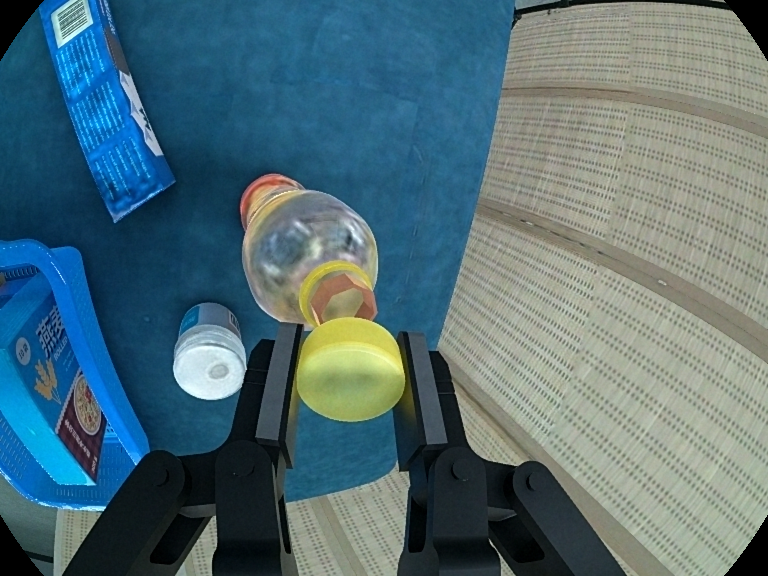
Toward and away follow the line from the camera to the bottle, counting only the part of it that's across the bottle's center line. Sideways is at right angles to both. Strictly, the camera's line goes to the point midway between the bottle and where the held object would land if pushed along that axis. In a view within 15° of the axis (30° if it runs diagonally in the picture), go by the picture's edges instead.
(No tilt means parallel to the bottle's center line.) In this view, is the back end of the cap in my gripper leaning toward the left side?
Yes

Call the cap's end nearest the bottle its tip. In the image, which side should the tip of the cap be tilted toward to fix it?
Left

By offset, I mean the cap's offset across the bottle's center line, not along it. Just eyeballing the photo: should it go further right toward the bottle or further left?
It should go further right.

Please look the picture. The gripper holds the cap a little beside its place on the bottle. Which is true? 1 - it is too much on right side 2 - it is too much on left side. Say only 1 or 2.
2

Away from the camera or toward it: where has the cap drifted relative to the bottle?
Toward it

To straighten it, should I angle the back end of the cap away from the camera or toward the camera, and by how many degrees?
Away from the camera, 11 degrees
